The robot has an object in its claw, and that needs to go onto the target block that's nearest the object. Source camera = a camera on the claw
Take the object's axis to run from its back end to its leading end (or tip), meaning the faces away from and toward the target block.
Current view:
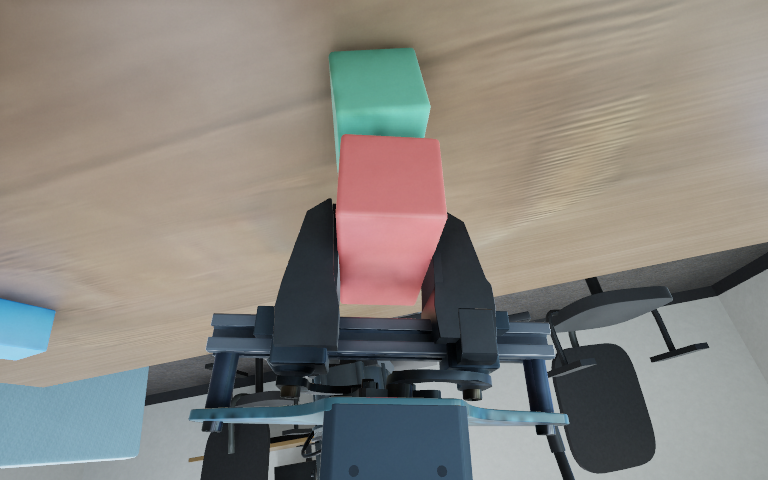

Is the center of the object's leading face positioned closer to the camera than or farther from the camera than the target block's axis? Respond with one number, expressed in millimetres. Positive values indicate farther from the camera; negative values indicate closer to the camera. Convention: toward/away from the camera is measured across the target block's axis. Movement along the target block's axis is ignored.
-1

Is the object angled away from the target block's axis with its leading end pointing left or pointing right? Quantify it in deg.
8° right

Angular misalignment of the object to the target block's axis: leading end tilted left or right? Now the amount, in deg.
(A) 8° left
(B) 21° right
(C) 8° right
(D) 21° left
C

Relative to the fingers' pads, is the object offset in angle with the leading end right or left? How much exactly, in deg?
0°

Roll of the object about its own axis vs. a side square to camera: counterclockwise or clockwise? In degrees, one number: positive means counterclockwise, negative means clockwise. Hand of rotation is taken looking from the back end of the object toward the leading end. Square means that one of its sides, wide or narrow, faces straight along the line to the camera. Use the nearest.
-4

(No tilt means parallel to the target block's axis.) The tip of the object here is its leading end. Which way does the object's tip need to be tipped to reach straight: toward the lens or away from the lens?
Toward the lens, by 4°.

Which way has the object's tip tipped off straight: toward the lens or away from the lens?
Away from the lens, by 4°.

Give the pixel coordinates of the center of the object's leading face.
(383, 197)

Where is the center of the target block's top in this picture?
(380, 171)

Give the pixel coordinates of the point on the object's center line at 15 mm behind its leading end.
(383, 232)

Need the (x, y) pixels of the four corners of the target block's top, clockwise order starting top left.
(335, 113), (432, 106), (410, 211), (343, 218)

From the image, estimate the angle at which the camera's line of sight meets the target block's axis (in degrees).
53

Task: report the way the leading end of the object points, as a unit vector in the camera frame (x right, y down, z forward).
[-0.01, -0.86, 0.52]

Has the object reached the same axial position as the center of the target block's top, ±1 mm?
no

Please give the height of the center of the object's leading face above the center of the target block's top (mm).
12

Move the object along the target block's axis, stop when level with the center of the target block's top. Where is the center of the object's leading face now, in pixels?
(378, 170)

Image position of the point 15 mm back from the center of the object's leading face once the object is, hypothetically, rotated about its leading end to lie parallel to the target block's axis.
(389, 233)
